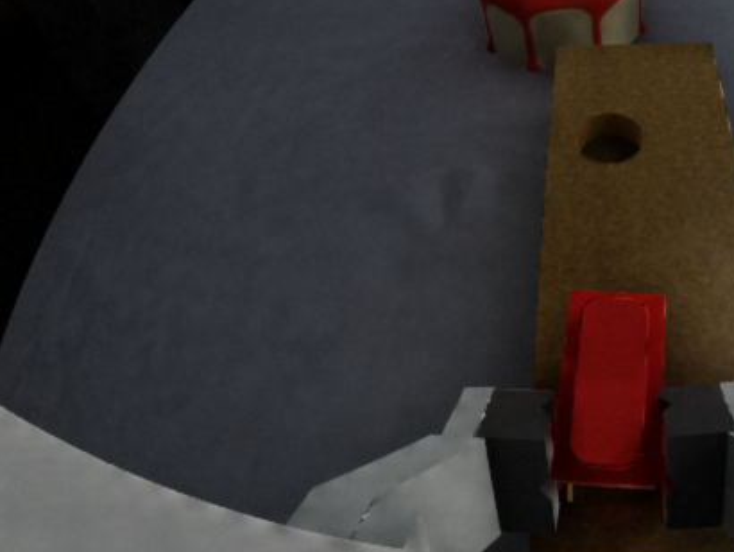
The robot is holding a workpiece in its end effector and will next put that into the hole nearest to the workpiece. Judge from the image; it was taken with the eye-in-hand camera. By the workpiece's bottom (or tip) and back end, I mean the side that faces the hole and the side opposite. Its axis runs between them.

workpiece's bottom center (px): (612, 396)
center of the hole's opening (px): (614, 416)
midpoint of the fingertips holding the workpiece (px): (608, 420)
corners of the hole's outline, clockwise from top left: (568, 337), (656, 335), (666, 499), (567, 501)
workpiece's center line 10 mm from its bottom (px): (611, 384)
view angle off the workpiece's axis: 11 degrees
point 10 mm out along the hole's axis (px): (612, 402)
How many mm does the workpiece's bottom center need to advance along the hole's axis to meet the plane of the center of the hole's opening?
Hard to tell when looking along the axis: probably 1 to 13 mm. A look from the side would help.
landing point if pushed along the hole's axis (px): (615, 411)
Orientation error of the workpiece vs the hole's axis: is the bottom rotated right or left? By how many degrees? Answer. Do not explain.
left, 1 degree
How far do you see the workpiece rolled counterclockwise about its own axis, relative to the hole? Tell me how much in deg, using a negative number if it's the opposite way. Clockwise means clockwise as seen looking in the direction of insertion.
-5
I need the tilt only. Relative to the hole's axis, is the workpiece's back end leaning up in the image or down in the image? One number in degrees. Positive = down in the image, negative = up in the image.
4
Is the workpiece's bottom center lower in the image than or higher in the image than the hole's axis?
higher
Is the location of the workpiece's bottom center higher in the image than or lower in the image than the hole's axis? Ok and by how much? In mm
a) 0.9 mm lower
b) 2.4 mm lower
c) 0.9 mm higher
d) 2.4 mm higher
c
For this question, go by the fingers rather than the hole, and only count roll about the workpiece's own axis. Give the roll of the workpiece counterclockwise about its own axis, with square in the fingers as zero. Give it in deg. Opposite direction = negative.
-6
